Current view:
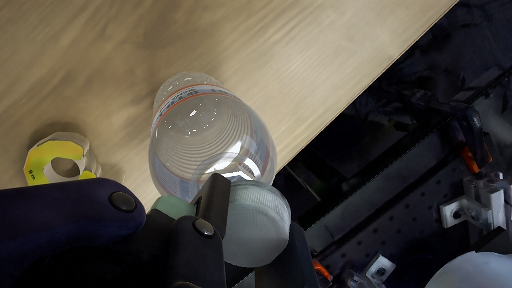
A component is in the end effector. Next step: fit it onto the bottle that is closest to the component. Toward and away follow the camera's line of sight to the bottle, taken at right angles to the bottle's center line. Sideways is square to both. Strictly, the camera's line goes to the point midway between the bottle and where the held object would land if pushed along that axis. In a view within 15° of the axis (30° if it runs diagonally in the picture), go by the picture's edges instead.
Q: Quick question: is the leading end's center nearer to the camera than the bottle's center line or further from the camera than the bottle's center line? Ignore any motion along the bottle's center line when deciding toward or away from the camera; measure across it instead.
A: Further
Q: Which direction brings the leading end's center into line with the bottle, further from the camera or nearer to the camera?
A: Nearer
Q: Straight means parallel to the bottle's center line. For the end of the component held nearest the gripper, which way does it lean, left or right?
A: left
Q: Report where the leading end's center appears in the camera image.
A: (249, 213)
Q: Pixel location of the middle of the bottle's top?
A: (231, 199)
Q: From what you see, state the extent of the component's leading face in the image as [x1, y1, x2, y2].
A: [209, 179, 290, 244]
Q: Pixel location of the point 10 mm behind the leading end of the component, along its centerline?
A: (246, 232)
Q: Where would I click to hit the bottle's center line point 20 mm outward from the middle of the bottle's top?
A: (243, 225)
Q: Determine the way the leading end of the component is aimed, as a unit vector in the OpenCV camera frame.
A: [0.09, -0.45, 0.89]
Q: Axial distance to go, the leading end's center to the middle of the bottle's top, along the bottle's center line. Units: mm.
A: 12.2 mm
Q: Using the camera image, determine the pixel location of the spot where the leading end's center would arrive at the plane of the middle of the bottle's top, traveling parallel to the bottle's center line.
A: (242, 198)
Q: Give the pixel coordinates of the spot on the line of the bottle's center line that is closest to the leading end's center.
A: (238, 214)
